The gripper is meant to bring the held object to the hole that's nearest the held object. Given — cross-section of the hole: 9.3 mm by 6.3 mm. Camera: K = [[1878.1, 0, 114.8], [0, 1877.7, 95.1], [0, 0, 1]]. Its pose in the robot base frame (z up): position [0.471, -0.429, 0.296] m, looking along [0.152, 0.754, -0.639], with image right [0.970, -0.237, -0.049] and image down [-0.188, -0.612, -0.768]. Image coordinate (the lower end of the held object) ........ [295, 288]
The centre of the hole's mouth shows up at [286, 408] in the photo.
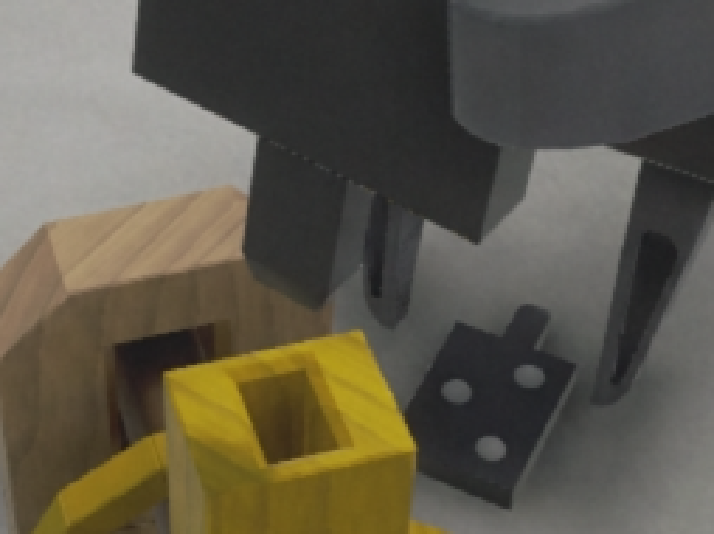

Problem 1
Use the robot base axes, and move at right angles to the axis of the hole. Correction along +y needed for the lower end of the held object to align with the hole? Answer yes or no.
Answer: yes

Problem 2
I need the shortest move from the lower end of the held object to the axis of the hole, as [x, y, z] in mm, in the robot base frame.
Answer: [0.0, 1.6, 0.0]

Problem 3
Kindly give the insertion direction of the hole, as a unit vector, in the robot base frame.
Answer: [0.00, 0.00, -1.00]

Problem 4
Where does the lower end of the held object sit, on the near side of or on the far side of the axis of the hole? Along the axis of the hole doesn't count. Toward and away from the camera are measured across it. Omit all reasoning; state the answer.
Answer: near side

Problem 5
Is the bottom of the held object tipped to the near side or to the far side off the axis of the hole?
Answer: near side

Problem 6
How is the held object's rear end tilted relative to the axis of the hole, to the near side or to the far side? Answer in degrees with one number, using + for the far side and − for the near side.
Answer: 4.5

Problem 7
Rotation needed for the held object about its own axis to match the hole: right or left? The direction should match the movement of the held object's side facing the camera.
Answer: left

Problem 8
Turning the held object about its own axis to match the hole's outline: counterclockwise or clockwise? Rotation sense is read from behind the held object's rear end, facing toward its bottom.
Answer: clockwise

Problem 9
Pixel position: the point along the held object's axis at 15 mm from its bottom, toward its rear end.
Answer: [320, 135]

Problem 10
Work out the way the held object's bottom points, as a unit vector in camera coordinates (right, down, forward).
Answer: [-0.07, 0.81, 0.58]

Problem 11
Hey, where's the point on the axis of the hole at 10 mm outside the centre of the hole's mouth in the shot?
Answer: [288, 325]

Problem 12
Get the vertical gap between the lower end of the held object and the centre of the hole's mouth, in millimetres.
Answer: 15.8

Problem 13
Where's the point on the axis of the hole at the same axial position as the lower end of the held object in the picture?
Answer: [288, 274]

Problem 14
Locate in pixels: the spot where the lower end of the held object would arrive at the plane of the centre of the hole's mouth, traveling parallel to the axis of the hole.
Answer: [293, 421]

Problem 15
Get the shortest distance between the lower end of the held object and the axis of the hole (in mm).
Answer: 1.6
